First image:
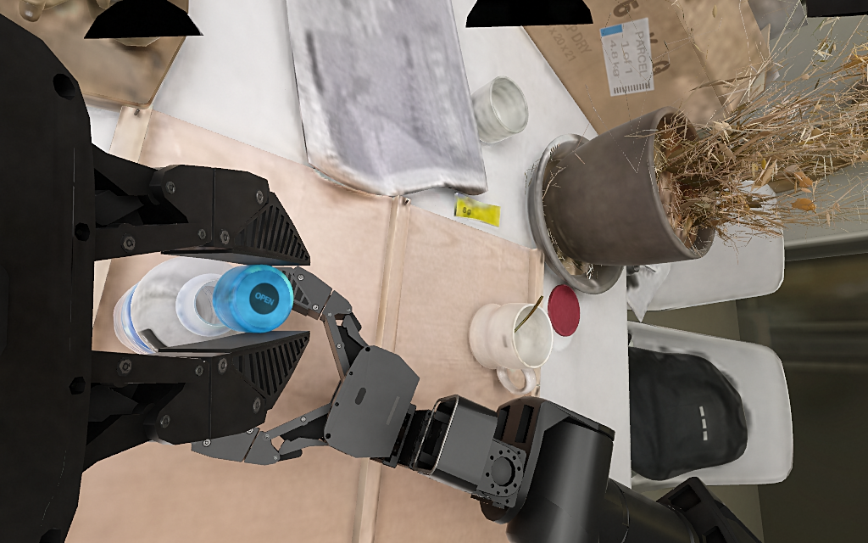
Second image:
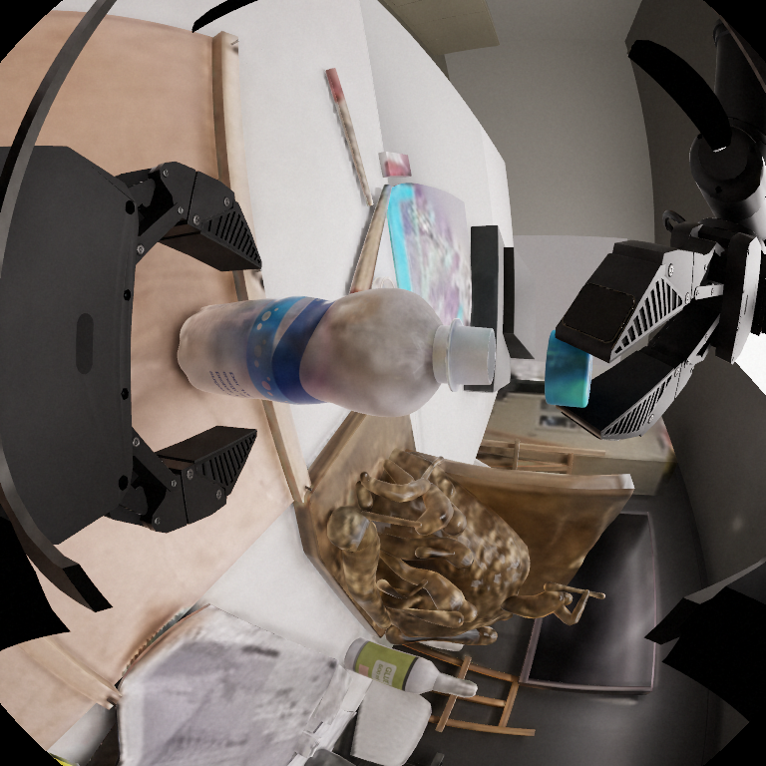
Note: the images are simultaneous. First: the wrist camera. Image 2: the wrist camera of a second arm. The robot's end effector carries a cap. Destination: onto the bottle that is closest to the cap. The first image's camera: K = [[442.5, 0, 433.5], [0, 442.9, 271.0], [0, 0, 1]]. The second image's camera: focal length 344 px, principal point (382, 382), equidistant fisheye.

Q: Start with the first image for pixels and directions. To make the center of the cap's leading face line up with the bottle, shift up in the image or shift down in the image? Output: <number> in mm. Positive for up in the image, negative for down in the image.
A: -0.7

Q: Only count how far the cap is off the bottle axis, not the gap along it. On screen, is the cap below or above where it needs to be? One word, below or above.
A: above

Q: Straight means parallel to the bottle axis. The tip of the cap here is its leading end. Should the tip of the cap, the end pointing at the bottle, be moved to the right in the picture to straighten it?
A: Yes

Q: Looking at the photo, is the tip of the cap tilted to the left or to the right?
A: To the left.

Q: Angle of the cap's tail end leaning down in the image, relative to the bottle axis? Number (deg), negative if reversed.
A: +4

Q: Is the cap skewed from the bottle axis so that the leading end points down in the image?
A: no
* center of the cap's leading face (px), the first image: (246, 298)
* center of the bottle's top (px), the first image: (219, 302)
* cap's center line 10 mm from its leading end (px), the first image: (256, 298)
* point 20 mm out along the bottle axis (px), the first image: (230, 300)
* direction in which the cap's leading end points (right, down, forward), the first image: [-0.76, 0.03, 0.65]
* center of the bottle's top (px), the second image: (491, 356)
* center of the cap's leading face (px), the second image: (551, 366)
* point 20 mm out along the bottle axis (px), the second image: (536, 359)
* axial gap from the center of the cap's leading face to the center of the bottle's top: 26.6 mm
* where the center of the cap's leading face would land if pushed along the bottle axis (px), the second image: (489, 363)
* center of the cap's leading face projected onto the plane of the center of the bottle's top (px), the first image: (230, 302)
